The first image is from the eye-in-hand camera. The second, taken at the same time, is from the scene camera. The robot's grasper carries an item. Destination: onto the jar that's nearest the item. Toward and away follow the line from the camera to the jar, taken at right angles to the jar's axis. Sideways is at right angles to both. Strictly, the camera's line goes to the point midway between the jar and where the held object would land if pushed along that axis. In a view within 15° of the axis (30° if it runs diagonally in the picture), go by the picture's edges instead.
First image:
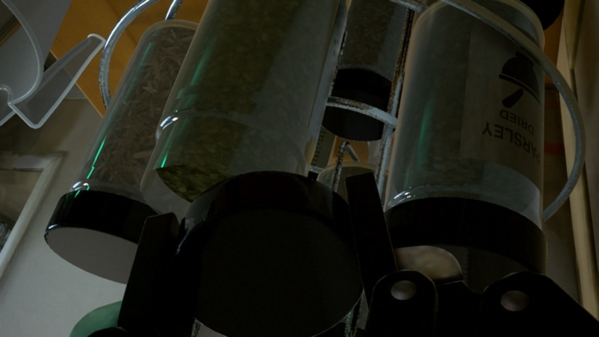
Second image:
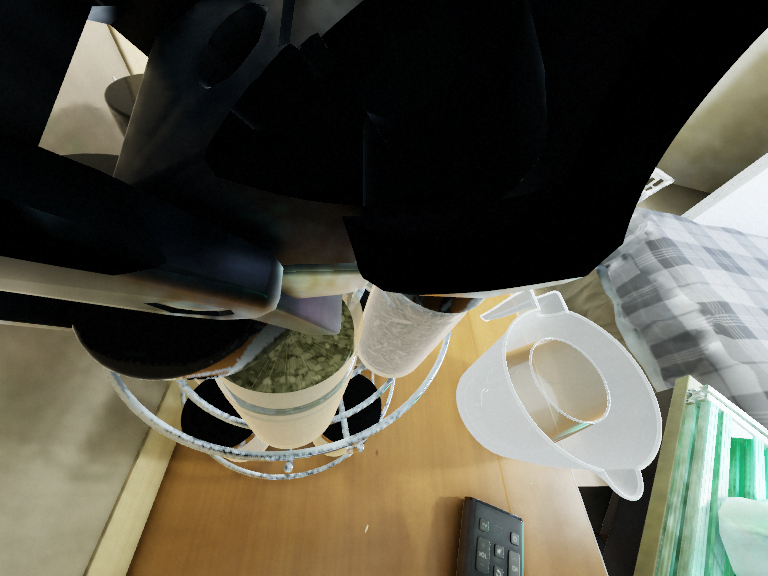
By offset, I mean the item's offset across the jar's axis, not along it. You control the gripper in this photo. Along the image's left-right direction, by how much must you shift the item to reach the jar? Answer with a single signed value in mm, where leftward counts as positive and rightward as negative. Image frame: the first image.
+15.9 mm
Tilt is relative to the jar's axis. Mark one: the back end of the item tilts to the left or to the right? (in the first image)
right
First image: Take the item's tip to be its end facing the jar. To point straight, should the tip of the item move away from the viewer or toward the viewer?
toward
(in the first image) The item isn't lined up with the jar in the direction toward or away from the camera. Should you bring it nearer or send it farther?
Farther
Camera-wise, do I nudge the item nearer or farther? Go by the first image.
farther
